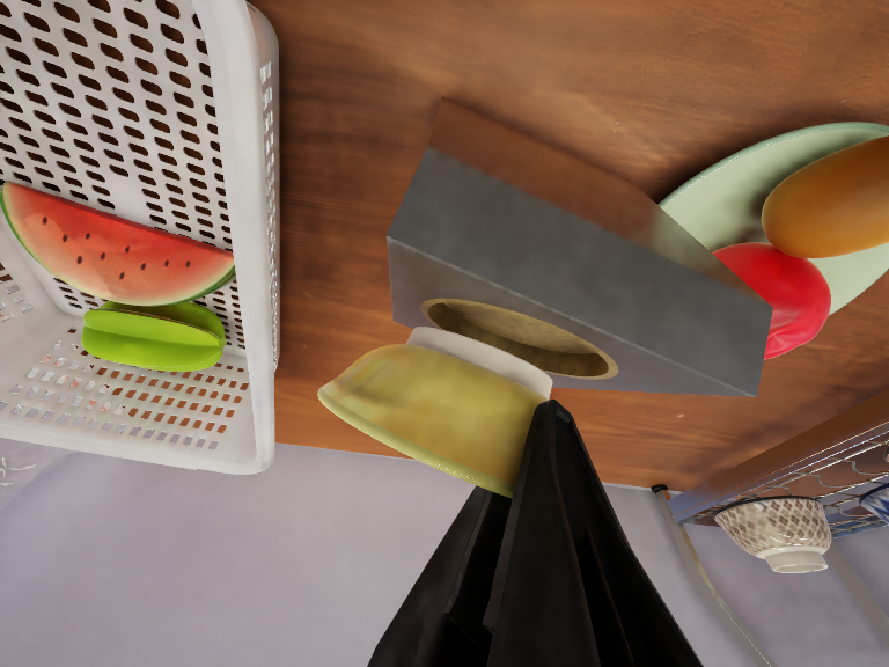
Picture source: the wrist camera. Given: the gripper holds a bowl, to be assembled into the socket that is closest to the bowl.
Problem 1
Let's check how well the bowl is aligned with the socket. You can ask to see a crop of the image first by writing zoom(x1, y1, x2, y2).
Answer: zoom(380, 160, 760, 540)
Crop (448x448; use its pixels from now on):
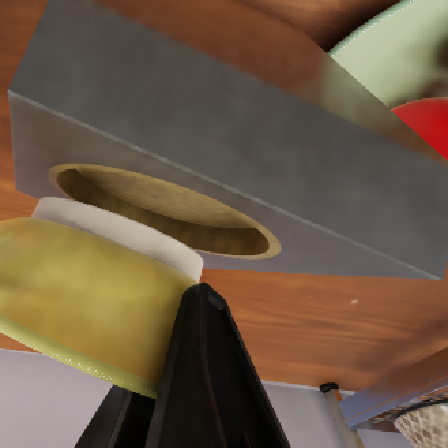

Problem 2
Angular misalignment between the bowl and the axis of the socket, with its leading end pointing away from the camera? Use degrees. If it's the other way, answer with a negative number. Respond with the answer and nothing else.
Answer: -1

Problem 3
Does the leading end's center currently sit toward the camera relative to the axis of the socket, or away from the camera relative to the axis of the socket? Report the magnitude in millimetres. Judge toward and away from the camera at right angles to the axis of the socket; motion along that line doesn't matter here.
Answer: Unclear from this view: probably between 13.0 mm toward and 2.0 mm toward. I'd look again from closer, or from another side.

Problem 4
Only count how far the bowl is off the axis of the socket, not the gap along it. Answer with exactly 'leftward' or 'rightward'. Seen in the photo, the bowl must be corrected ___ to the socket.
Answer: rightward

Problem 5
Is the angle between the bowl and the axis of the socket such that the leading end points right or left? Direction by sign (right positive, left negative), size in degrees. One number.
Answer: +1

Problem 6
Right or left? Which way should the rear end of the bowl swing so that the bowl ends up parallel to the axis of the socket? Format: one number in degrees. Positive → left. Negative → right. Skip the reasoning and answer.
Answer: -1
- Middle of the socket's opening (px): (154, 216)
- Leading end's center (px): (118, 231)
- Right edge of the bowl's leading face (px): (201, 263)
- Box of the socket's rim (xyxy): [56, 168, 268, 255]
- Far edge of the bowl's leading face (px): (117, 242)
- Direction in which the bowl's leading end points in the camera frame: [0.37, -0.91, 0.18]
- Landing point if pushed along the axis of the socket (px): (128, 203)
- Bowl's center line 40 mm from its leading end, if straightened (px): (83, 328)
